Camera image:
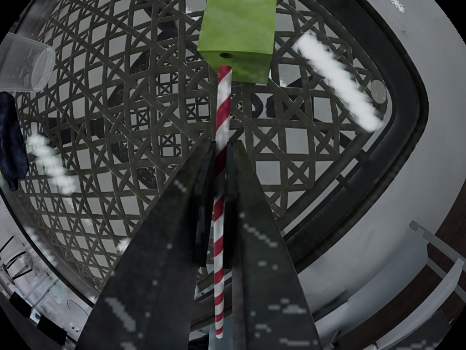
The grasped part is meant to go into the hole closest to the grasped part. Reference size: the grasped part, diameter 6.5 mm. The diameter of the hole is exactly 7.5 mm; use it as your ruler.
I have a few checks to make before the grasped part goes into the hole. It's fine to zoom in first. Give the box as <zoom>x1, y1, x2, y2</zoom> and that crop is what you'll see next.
<zoom>170, 30, 270, 130</zoom>
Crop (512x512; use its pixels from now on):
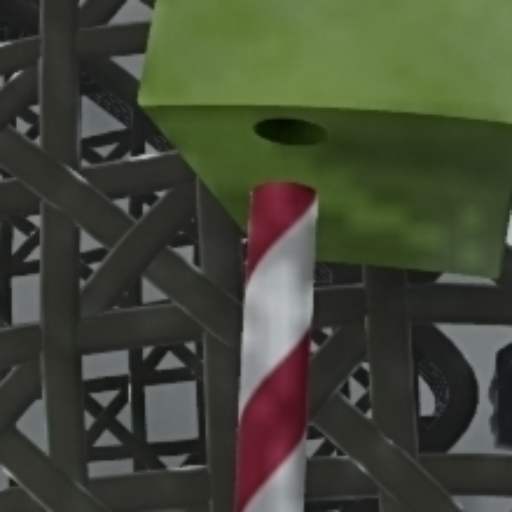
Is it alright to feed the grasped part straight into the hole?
Not yet. Swing the grasped part's rear end 4° left and 4° farther from the camera, pivoting on its leading end. Then push it straight in.
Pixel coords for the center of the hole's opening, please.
[291, 132]
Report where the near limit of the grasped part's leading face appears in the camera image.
[285, 181]
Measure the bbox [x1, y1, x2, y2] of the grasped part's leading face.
[250, 181, 317, 205]
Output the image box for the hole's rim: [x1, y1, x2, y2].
[253, 118, 329, 145]
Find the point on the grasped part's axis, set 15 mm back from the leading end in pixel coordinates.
[276, 333]
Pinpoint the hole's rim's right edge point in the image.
[329, 137]
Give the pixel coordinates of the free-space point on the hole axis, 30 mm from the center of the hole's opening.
[255, 416]
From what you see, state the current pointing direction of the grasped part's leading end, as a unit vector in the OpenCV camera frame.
[0.04, -0.98, -0.19]
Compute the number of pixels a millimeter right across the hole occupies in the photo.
10.1
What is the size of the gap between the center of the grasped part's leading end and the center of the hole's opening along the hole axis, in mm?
7
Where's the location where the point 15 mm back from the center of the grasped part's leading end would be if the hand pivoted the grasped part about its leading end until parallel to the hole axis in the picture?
[266, 335]
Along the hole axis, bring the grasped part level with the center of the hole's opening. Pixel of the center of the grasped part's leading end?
[292, 134]
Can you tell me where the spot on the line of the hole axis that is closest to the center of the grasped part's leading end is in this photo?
[283, 192]
